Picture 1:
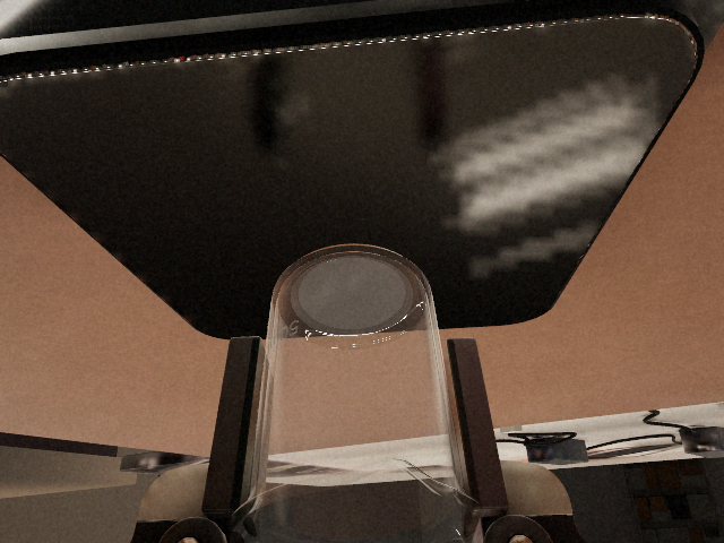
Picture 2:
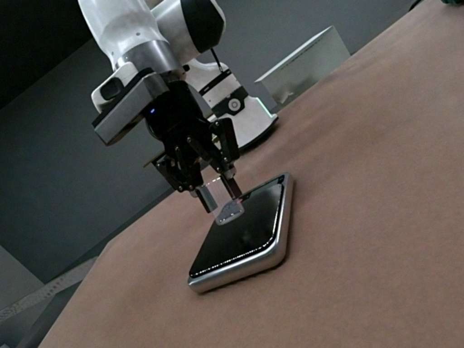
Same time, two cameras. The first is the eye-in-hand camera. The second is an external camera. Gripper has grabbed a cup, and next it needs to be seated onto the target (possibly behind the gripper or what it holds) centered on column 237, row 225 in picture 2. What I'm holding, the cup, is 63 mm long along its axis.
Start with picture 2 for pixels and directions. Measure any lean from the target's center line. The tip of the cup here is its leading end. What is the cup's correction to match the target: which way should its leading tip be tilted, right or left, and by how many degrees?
Right, 12 degrees

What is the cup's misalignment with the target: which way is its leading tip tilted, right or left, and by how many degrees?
Left, 12 degrees

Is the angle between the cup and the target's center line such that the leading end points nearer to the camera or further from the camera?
nearer

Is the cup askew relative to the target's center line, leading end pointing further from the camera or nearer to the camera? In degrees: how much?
14° nearer

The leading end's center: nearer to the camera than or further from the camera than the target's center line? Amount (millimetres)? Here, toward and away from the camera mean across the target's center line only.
1 mm further

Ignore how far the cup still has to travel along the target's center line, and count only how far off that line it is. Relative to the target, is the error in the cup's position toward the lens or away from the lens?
Away from the lens

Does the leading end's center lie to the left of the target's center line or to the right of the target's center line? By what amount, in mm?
0 mm
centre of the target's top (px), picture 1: [354, 251]
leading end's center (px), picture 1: [352, 295]
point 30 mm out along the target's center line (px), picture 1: [356, 351]
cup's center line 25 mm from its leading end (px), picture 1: [354, 371]
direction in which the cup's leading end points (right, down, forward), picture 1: [-0.03, -0.71, 0.70]
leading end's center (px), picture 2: [231, 218]
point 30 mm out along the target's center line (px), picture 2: [225, 210]
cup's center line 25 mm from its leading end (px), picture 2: [223, 203]
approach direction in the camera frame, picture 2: [0.59, 0.77, 0.25]
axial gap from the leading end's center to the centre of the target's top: 14 mm
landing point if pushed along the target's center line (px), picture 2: [237, 225]
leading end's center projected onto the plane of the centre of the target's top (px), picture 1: [350, 250]

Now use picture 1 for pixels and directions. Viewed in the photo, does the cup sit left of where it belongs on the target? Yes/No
Yes

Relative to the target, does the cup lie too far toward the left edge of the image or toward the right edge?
It lies too far toward the left edge.
